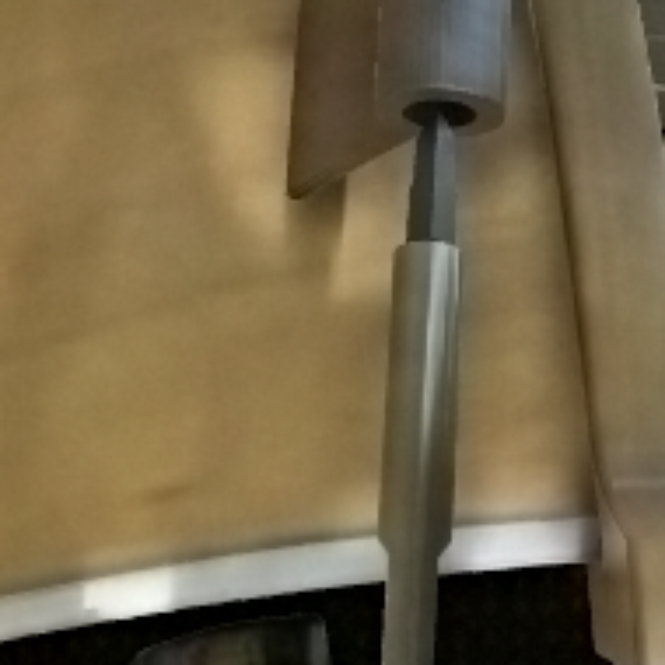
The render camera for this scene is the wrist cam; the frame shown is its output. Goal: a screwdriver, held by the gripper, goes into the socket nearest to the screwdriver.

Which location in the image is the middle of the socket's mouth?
(439, 114)
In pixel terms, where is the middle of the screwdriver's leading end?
(436, 116)
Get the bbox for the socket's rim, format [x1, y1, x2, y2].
[402, 99, 477, 128]
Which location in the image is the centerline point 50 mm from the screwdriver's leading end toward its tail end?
(417, 467)
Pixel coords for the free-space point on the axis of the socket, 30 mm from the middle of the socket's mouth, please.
(430, 316)
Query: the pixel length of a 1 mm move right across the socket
7.6
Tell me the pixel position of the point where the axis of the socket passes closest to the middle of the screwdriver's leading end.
(439, 125)
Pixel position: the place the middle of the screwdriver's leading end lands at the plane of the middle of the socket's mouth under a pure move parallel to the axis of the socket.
(437, 105)
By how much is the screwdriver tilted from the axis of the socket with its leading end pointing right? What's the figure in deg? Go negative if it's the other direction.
0
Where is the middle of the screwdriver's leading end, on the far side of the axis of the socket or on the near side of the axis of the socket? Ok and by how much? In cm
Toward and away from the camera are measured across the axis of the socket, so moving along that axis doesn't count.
near side, 0.32 cm
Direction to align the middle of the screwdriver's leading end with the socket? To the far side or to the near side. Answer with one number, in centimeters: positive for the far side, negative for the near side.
+0.32
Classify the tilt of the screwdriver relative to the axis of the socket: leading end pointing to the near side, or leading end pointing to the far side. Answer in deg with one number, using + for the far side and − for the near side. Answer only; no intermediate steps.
+8
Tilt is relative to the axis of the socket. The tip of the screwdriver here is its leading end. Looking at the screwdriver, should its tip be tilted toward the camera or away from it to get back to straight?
toward
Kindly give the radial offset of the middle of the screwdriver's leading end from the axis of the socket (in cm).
0.32 cm
